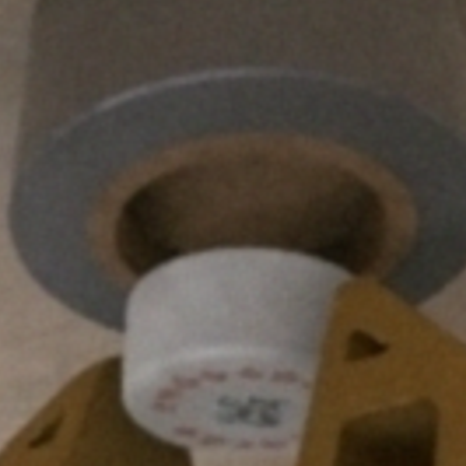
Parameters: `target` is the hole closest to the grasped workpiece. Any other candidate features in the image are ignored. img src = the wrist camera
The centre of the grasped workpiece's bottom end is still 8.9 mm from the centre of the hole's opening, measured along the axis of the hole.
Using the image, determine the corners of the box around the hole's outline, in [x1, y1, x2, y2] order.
[114, 152, 390, 307]

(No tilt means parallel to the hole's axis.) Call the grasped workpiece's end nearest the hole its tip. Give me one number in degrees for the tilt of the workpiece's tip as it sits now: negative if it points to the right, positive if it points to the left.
-4°

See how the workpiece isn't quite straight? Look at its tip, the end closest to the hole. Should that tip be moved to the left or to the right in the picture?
Left

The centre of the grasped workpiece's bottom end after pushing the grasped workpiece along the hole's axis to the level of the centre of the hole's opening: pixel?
(250, 254)

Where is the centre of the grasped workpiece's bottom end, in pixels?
(253, 315)

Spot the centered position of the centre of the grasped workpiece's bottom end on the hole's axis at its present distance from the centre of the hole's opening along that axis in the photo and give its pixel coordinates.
(255, 300)

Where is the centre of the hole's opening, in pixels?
(252, 238)

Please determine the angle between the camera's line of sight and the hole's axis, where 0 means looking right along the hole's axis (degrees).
56°

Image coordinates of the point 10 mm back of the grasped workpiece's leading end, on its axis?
(250, 389)

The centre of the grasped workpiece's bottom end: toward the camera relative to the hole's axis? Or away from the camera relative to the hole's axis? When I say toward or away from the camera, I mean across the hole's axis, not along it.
Away

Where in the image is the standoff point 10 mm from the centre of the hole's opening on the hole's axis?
(255, 308)

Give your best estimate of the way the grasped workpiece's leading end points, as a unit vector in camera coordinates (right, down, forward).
[0.00, -0.85, 0.52]
